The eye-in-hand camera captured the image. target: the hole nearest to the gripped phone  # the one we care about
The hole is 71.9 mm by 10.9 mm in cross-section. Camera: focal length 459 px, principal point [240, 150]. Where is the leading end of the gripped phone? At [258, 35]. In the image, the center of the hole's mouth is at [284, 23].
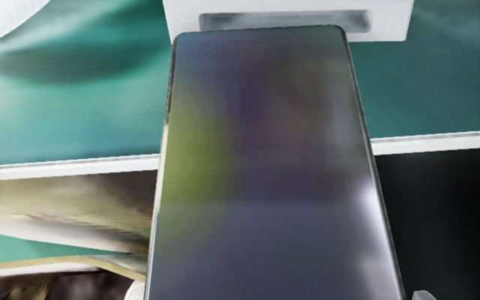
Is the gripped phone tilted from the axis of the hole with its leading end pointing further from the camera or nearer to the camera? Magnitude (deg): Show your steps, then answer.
If it were straight, the gripped phone would be seen about 32° from end-on
It's seen about 40° from end-on
Its tail end leans 40 - 32 = 8° further from the camera, so its leading end points nearer to the camera
Answer: Nearer, 8°
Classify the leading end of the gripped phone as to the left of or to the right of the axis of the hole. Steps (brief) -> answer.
Leading end at [258, 35], hole at [284, 23]
Gap along the axis ≈ 3.4 mm
Pushed straight in, it lands at [258, 30]
Its miss has a component of 25.1 px to the left
Scale that way ≈ 2.38 px/mm
Offset = 25.1 / 2.38 = 10.5 mm
Answer: Left
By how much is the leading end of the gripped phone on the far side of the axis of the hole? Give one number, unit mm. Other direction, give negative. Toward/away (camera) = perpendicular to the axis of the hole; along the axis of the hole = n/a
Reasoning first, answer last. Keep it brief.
Leading end at [258, 35], hole at [284, 23]
Gap along the axis ≈ 3.4 mm
Pushed straight in, it lands at [258, 30]
Its miss has a component of 8.6 px further from the camera
Scale that way ≈ 2.1 px/mm
Offset = 8.6 / 2.1 = 4.1 mm
Answer: 4.1
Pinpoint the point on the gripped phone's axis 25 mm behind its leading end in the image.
[260, 77]
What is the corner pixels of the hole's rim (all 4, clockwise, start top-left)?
[197, 13], [374, 9], [370, 32], [201, 36]
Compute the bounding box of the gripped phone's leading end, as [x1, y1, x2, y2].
[177, 21, 339, 47]
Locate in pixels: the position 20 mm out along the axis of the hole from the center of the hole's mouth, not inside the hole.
[283, 50]
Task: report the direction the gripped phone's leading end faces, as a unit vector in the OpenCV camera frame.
[-0.01, -0.80, 0.59]
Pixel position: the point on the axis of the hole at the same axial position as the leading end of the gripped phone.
[284, 27]
